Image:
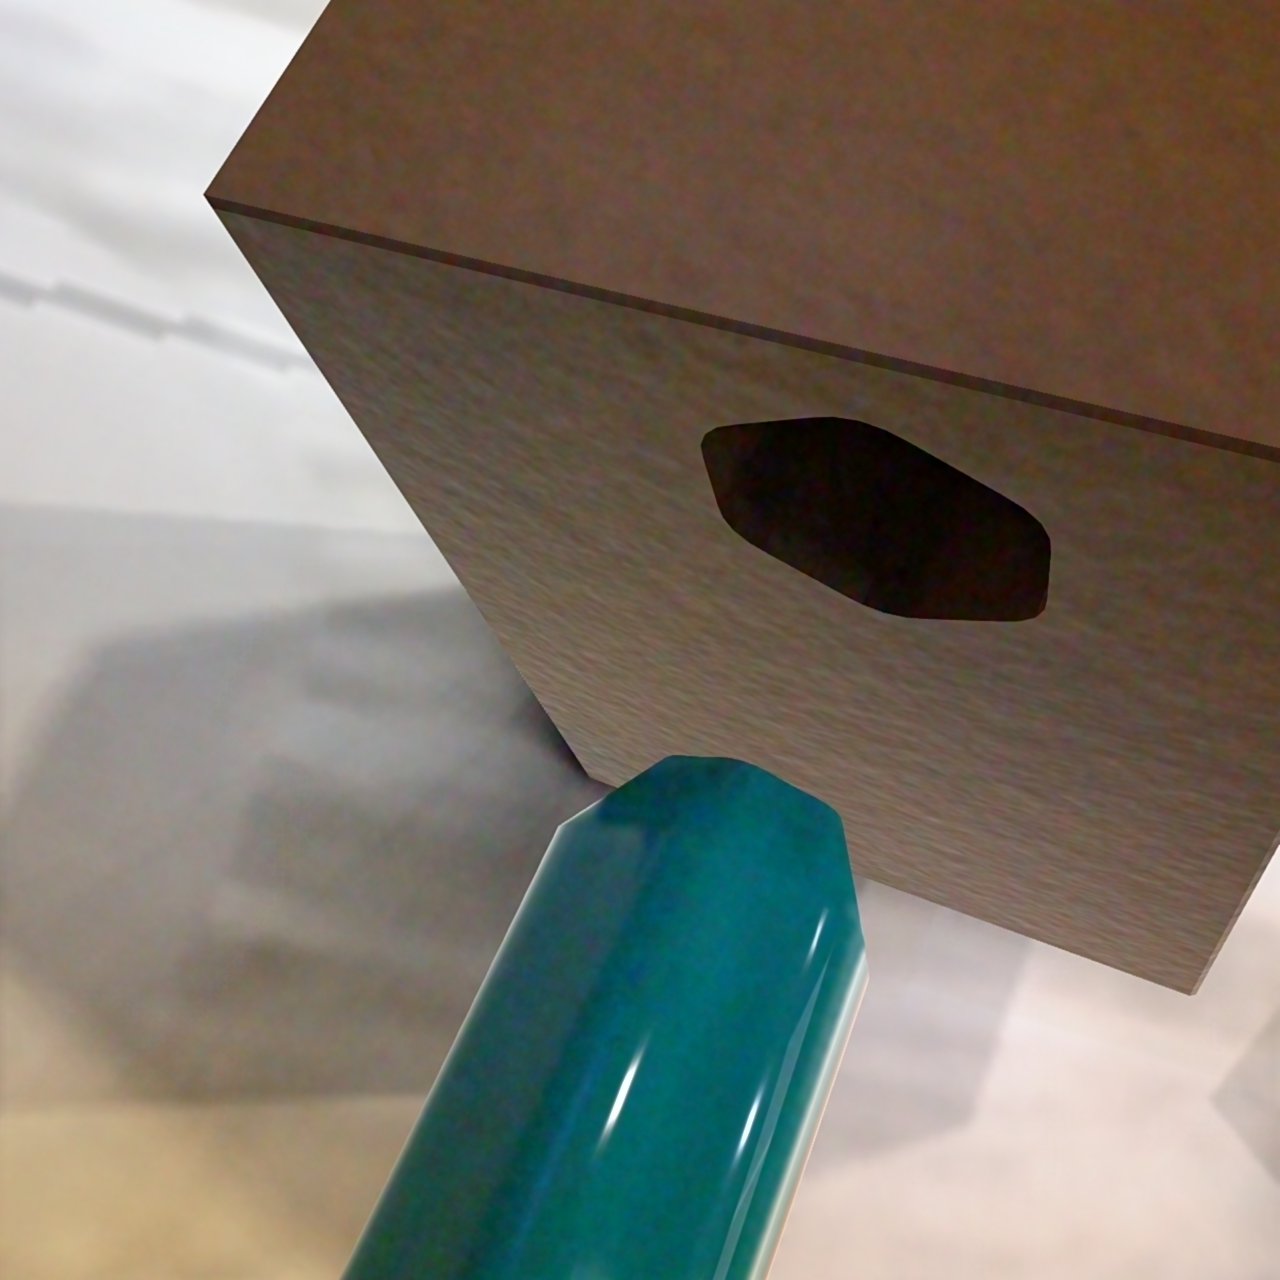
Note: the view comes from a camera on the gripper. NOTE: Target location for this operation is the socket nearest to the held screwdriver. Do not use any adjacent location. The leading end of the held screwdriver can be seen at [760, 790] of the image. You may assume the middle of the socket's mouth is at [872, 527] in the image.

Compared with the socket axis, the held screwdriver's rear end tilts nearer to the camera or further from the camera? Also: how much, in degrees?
5° nearer
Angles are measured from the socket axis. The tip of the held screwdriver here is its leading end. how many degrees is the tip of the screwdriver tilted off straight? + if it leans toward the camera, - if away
-5°
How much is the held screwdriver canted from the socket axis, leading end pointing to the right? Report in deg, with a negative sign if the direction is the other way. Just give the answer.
-1
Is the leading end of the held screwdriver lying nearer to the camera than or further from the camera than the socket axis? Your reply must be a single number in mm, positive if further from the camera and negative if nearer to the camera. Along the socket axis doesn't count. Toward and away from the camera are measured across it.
0.0
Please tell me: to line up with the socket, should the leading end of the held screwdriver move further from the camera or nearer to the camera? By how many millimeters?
0.0 mm
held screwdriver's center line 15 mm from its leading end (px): [668, 1015]
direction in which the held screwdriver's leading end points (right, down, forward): [0.39, -0.83, 0.41]
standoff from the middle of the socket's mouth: 19.6 mm
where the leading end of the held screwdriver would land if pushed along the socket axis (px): [872, 526]
